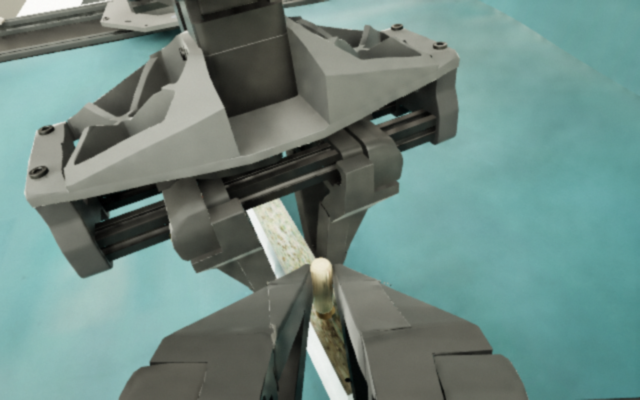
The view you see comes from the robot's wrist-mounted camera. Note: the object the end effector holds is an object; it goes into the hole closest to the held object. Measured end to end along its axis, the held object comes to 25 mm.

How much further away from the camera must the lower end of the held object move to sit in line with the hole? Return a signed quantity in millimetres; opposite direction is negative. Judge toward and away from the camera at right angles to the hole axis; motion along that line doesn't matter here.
2.4
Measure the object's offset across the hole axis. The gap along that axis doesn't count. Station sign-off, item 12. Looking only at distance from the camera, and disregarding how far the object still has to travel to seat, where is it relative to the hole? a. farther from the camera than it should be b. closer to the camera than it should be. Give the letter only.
b
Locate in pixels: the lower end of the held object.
(323, 307)
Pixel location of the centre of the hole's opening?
(325, 310)
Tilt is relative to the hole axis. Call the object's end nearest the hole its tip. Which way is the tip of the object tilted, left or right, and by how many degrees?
Left, 4 degrees
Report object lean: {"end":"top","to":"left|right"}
{"end":"top","to":"right"}
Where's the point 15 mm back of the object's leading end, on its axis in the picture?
(321, 281)
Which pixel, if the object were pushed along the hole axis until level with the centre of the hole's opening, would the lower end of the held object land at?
(325, 315)
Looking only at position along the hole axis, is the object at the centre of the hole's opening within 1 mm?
no
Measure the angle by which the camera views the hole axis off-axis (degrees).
34
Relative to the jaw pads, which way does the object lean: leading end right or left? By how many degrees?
0 degrees
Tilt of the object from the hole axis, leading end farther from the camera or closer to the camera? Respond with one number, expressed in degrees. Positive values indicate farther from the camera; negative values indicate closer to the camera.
-4
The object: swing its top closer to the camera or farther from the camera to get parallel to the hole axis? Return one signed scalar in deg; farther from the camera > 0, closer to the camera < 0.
-4
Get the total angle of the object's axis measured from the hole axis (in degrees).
6
